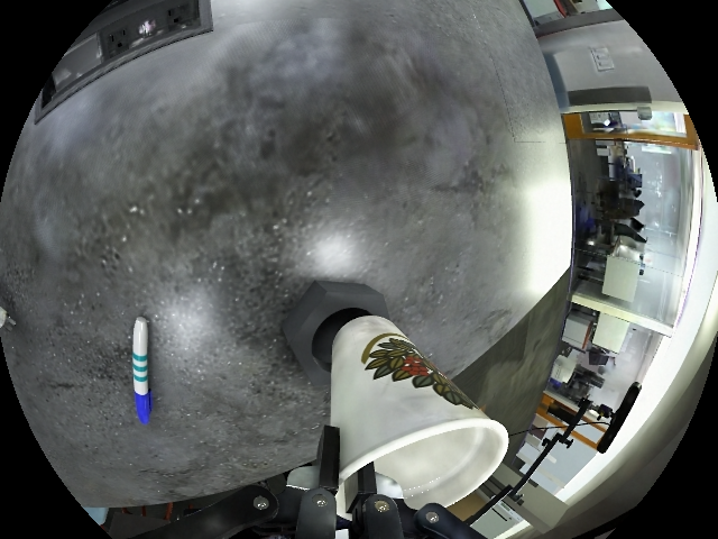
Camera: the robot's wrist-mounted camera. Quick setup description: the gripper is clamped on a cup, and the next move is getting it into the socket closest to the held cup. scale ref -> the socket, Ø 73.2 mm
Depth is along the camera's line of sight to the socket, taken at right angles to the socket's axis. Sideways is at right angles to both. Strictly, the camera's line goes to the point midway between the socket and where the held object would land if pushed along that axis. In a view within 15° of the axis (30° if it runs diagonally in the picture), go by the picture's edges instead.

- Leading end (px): (367, 347)
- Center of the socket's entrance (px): (347, 342)
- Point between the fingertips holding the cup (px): (342, 441)
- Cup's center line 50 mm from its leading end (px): (379, 378)
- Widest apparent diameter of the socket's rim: 74 px
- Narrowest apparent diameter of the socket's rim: 59 px
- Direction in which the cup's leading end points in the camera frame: [-0.16, -0.20, 0.97]
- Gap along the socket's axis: 19.1 mm
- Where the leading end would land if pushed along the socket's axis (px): (358, 338)
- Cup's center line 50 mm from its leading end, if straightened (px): (397, 376)
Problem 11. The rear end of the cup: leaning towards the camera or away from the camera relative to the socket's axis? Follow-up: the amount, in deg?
Towards, 12.2 degrees
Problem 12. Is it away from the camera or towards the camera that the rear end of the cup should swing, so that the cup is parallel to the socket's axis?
Away
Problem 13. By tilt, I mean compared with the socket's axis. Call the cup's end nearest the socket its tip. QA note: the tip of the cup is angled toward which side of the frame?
Right
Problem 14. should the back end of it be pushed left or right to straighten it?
right
